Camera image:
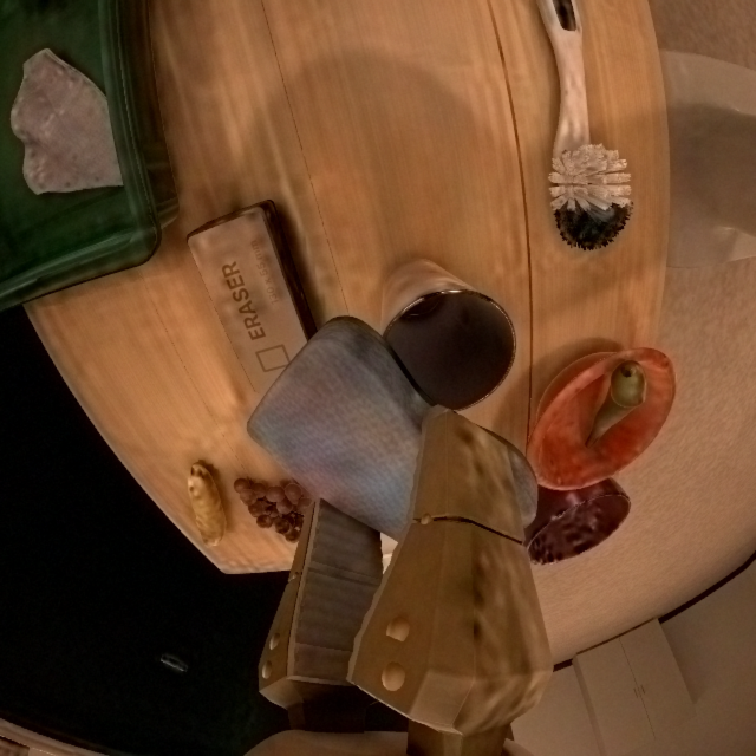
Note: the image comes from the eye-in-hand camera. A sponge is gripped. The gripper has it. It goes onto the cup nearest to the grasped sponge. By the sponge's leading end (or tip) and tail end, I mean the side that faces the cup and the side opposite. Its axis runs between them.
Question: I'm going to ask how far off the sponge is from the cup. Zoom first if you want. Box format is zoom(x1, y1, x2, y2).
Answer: zoom(230, 160, 610, 540)
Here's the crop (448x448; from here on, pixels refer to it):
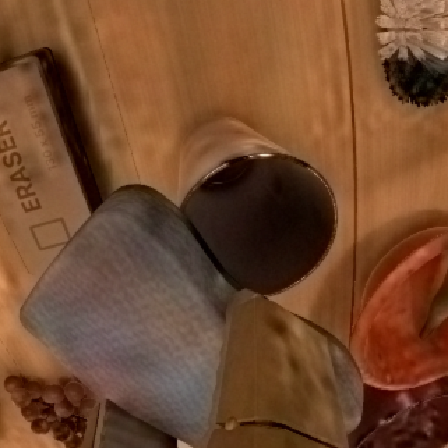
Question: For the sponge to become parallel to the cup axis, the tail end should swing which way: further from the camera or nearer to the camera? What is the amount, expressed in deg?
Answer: further, 7°
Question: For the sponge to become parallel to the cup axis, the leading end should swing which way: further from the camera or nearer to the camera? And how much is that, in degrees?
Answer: nearer, 7°
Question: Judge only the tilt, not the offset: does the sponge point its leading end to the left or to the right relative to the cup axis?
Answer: right
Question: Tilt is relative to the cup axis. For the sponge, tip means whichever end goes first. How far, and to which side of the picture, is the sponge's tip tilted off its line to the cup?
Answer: 18° to the right
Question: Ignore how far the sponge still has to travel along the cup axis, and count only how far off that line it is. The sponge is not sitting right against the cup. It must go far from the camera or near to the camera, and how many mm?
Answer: Near to the camera, by 1.4 mm.
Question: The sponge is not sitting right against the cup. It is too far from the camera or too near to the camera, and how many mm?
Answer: Too far from the camera, by 1.4 mm.
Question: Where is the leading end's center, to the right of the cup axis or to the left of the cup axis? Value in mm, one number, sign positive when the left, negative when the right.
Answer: 33.8
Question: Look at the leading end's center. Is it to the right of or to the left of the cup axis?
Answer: left
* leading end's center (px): (202, 338)
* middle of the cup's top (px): (259, 234)
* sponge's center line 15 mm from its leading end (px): (193, 368)
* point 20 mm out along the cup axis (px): (271, 259)
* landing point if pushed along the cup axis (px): (186, 260)
